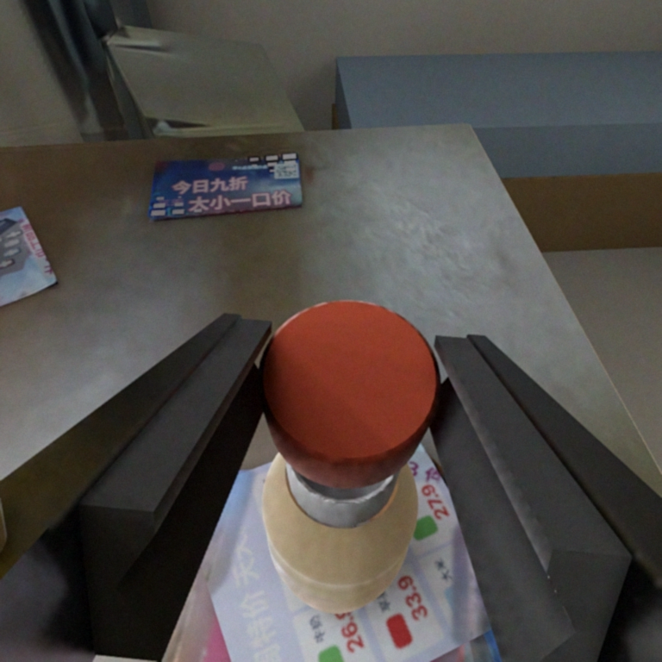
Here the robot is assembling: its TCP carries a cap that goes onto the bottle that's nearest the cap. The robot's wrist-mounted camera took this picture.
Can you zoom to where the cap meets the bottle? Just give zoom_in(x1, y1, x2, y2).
zoom_in(220, 290, 510, 580)
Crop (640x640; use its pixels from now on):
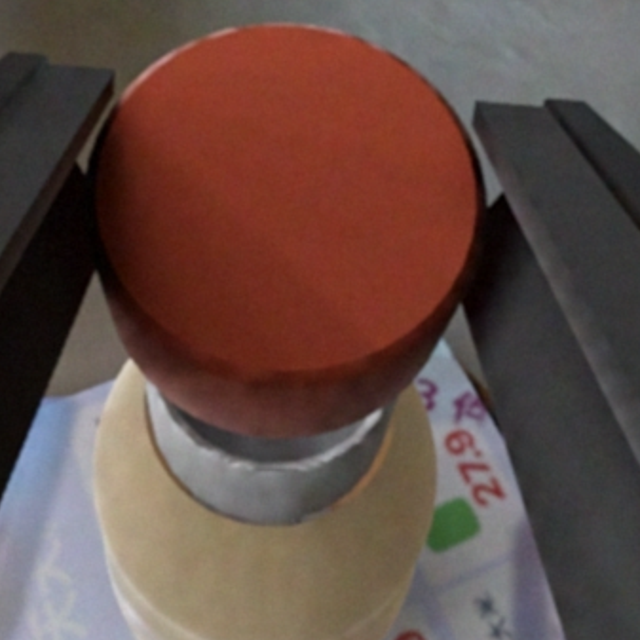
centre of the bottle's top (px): [273, 346]
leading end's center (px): [278, 258]
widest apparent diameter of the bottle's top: 262 px
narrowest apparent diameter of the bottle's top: 244 px
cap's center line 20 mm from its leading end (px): [285, 181]
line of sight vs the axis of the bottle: 25 degrees
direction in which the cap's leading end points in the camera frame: [-0.01, 0.52, 0.85]
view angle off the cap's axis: 22 degrees
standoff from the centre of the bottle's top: 27.7 mm
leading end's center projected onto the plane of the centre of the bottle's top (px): [270, 360]
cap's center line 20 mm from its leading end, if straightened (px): [286, 158]
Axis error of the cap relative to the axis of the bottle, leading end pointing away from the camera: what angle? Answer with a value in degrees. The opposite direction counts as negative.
8
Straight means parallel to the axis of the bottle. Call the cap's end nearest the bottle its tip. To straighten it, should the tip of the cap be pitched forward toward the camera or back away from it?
The tip should be pitched forward toward the camera.
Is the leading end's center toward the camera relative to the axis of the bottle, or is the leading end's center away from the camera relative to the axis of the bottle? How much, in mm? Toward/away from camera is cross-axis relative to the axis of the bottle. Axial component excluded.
toward, 2.1 mm
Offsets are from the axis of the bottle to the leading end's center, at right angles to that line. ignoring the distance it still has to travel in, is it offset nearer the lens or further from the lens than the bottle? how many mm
nearer the lens, 2.1 mm
